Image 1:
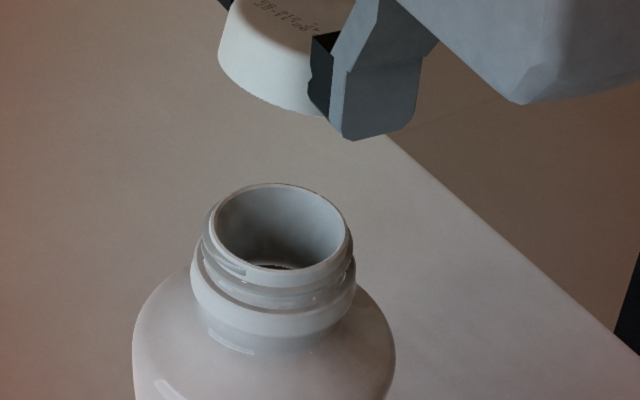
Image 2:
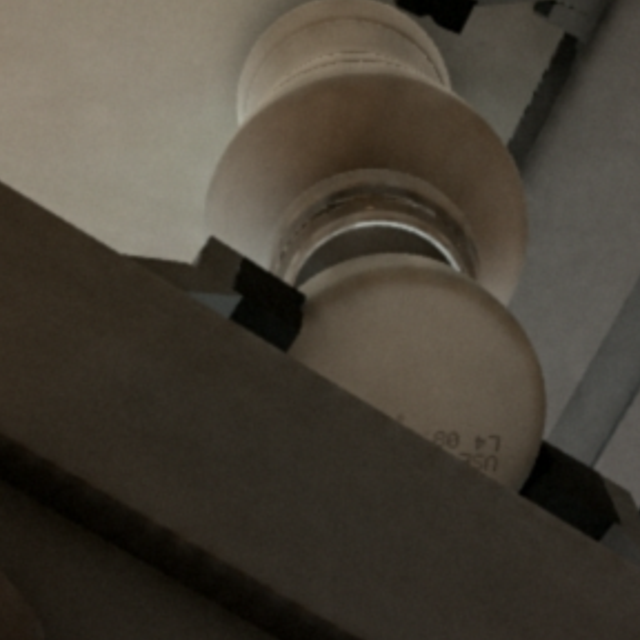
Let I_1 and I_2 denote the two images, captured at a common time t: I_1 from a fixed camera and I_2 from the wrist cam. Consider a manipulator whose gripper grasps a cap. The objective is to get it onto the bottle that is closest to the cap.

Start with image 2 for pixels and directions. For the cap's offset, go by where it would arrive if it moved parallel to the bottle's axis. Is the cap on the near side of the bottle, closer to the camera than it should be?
Yes

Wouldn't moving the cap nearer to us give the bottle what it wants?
No

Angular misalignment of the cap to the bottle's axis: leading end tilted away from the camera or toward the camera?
away

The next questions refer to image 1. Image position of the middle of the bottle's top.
[279, 225]

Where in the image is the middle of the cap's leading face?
[302, 75]

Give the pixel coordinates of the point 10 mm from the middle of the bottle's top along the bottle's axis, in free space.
[283, 193]

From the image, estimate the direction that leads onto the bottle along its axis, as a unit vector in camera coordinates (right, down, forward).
[-0.11, 0.77, 0.63]

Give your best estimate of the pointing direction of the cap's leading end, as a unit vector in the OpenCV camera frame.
[-0.26, 0.83, 0.49]

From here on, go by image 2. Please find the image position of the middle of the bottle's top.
[376, 308]

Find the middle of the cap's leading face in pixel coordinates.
[389, 391]

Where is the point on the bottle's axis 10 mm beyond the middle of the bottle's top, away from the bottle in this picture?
[380, 330]

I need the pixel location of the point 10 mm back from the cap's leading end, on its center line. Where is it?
[399, 410]

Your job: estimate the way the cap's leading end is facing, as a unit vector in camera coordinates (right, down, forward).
[-0.06, -0.13, 0.99]

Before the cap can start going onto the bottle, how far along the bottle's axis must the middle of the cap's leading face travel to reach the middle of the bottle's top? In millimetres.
41.0 mm

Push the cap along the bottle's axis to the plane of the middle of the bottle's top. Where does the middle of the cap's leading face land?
[372, 287]

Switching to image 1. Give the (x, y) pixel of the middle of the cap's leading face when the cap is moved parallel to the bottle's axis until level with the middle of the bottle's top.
[285, 216]

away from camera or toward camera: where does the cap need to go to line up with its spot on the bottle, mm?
toward camera, 3.8 mm

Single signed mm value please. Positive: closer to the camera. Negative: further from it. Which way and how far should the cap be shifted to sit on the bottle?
3.8
